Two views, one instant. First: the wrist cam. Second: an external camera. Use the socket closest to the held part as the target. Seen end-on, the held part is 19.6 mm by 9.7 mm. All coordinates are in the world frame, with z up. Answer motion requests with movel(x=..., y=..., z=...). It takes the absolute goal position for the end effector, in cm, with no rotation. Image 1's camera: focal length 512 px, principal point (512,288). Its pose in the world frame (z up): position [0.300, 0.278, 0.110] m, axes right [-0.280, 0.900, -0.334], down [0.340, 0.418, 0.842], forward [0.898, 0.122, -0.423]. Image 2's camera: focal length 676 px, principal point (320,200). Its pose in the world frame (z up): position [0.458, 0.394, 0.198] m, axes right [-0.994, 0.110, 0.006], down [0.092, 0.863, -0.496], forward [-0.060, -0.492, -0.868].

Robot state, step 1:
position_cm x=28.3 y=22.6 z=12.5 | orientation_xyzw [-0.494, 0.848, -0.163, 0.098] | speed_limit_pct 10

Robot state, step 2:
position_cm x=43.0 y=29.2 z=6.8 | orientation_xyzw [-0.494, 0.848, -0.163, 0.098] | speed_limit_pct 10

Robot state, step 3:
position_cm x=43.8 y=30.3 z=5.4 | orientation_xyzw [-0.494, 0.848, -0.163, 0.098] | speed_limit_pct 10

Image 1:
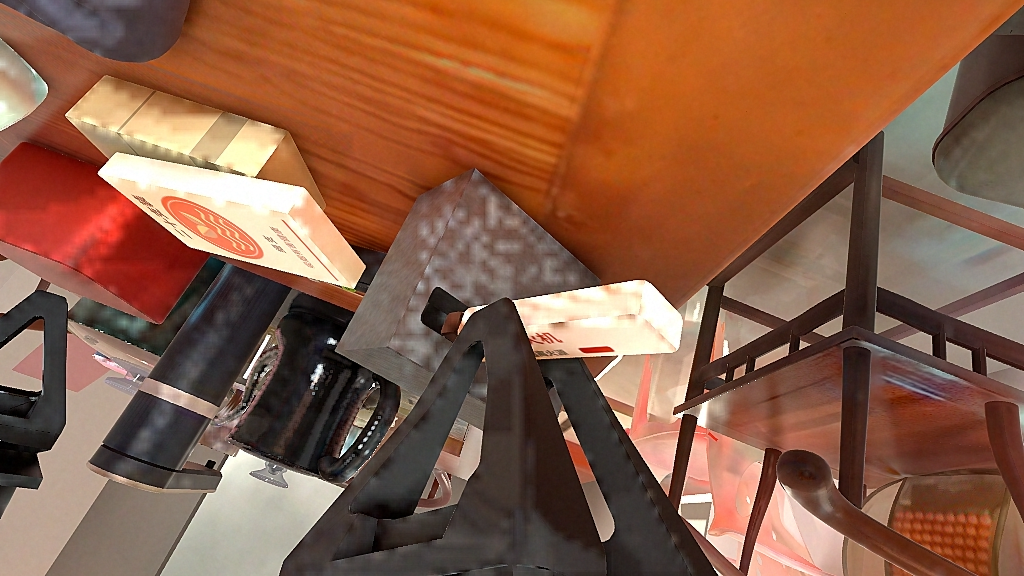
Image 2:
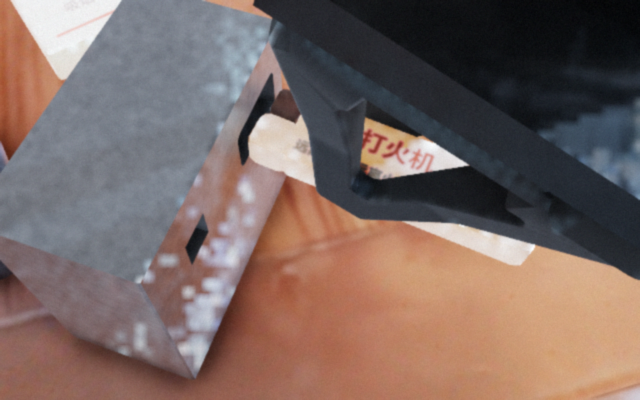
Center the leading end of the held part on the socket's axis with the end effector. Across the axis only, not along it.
movel(x=43.7, y=30.0, z=4.9)
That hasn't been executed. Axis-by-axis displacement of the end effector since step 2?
x=0.8 y=1.1 z=-1.4
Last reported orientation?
[-0.494, 0.848, -0.163, 0.098]
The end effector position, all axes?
x=43.8 y=30.3 z=5.4
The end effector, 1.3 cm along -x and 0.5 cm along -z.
movel(x=42.5, y=30.3, z=4.9)
